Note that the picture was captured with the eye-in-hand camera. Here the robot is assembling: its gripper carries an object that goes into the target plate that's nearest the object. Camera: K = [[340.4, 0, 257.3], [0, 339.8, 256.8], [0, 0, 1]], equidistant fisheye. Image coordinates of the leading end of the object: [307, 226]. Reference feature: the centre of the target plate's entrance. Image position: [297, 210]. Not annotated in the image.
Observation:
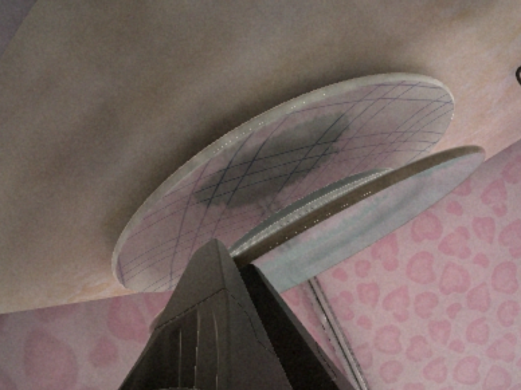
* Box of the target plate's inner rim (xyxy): [120, 84, 450, 290]
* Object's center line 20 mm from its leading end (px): [323, 254]
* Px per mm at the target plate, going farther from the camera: 0.4
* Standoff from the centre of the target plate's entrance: 16.6 mm
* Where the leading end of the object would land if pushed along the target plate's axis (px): [295, 203]
